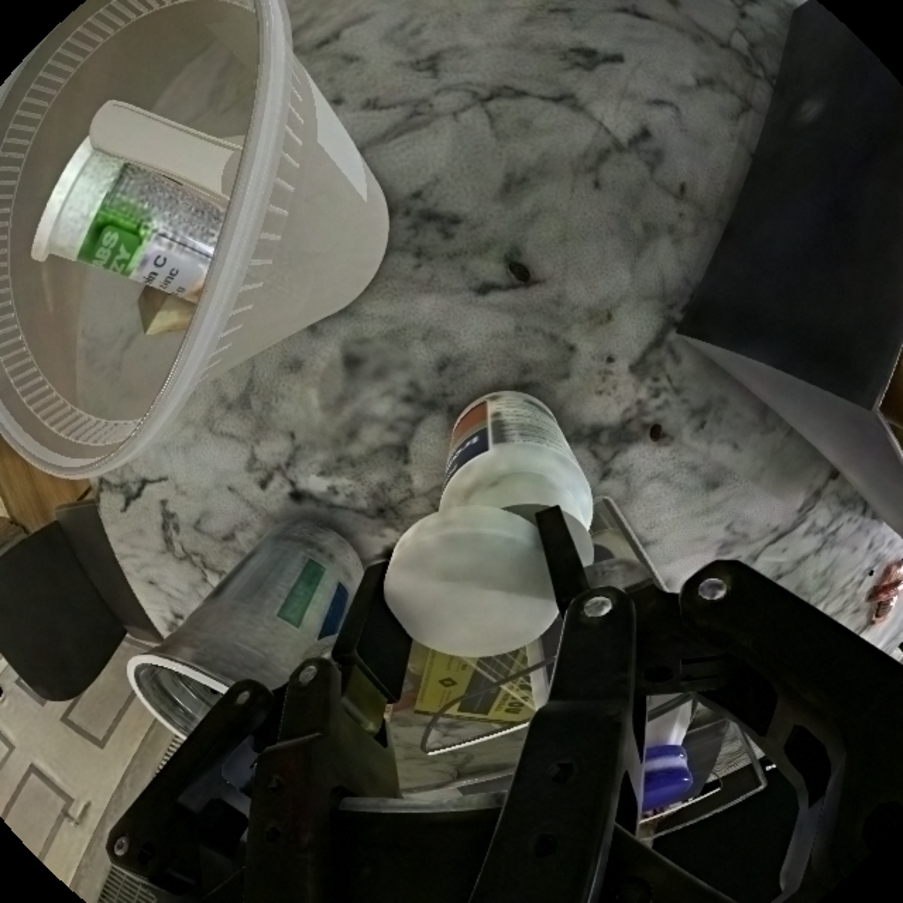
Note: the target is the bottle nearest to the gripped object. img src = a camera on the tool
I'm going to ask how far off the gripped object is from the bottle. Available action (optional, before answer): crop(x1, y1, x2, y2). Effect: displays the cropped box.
crop(220, 290, 660, 730)
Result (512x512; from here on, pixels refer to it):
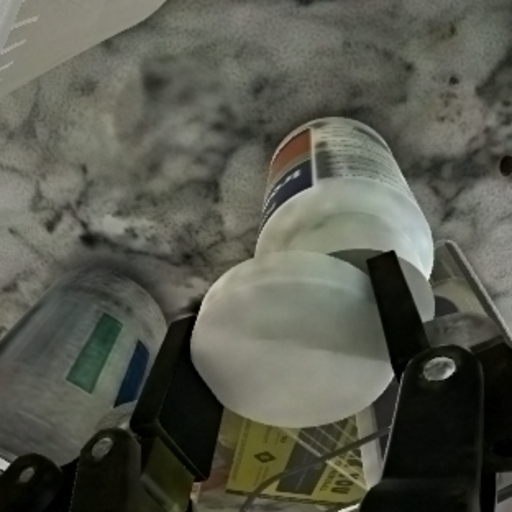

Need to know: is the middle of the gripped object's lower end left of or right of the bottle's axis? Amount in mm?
14.2 mm left

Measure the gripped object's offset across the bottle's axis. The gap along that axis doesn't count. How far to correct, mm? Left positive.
-14.2 mm

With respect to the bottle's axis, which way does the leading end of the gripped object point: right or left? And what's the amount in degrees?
0°

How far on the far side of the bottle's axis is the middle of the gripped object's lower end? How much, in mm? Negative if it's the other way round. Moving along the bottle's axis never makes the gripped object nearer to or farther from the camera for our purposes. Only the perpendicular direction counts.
0.4
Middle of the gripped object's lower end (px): (295, 333)
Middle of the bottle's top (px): (353, 320)
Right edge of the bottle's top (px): (435, 312)
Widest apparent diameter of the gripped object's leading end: 194 px
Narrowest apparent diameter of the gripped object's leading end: 148 px
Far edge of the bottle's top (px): (353, 378)
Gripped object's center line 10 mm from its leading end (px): (294, 362)
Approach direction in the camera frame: [0.06, -0.40, 0.92]
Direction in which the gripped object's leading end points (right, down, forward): [0.07, -0.38, 0.92]
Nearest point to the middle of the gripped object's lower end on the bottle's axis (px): (354, 328)
